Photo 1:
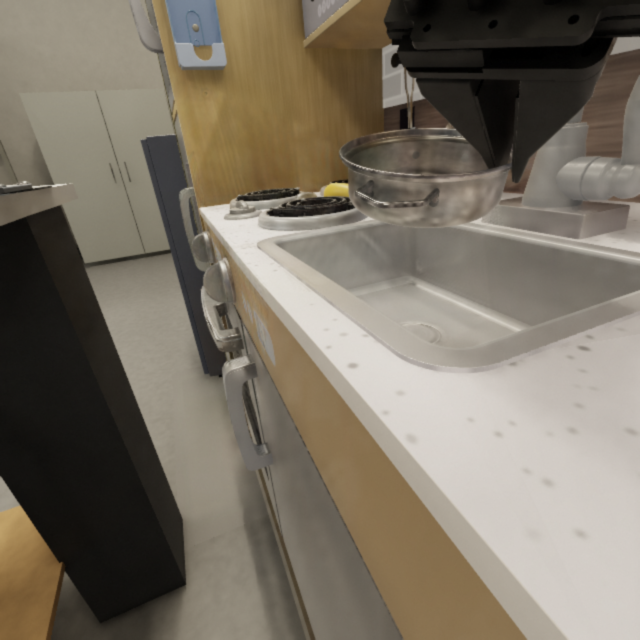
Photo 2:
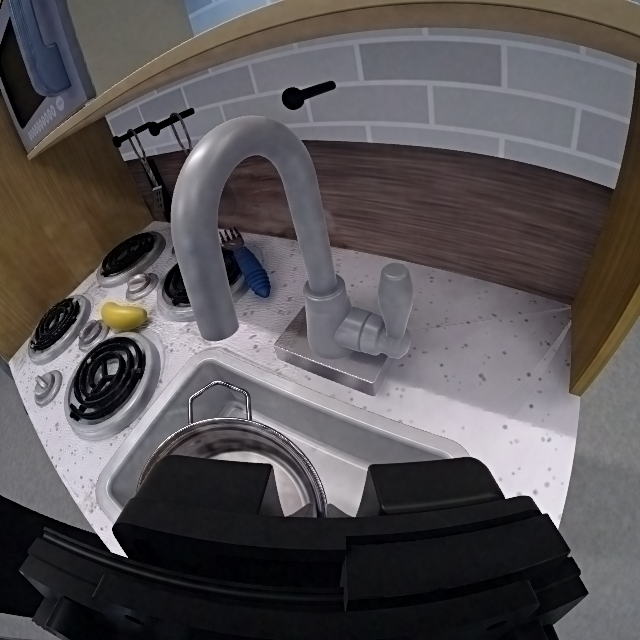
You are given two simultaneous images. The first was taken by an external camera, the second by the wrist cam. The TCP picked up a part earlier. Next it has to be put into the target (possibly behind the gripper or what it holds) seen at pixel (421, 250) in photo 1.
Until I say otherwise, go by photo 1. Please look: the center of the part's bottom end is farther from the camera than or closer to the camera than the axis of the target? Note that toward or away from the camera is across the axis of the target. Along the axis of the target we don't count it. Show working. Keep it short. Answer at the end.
Photo 1: leading end at x=420, y=201, target at x=421, y=250
Photo 2: leading end at x=238, y=512, target at x=253, y=491
Let g be the gap along the axis, d the offset away from photo 1's camera, and s the offset to the right in photo 1
s ≈ -2.1 mm
In photo 1 it looks 29.9 mm out along the axis: 0.96 g + 0.26 d = 29.9
In photo 2 it looks -0.2 mm out along the axis: 0.41 g + 0.73 d - 0.54 s = -0.2
Solving: g = 37.3 mm, d = -22.8 mm
=> Closer

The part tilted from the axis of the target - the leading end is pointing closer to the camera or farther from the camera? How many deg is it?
Farther, 13°

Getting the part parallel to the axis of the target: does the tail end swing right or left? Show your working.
Leading end at x=420, y=201
30 mm back along its center line: x=426, y=149
If it were straight, that would be at x=422, y=147
The difference has a component of 4.6 px right
At about 1.83 px/mm, that's 4.6 / 1.83 = 2.5 mm
Its tail end leans asin(2.5 / 30) = 5° that way, so its leading end points left
=> Left
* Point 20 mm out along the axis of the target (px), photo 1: x=422, y=222
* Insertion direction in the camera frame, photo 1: [0.09, 0.90, 0.43]
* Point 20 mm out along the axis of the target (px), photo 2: x=242, y=484
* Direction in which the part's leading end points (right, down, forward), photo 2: [0.01, 0.55, 0.84]
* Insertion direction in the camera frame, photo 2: [0.17, 0.67, 0.72]
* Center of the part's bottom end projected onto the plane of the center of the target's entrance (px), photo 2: x=260, y=522
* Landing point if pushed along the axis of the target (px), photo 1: x=418, y=260

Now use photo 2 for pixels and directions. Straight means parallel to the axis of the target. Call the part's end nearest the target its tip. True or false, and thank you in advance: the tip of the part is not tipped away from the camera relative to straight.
False

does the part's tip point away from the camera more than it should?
yes
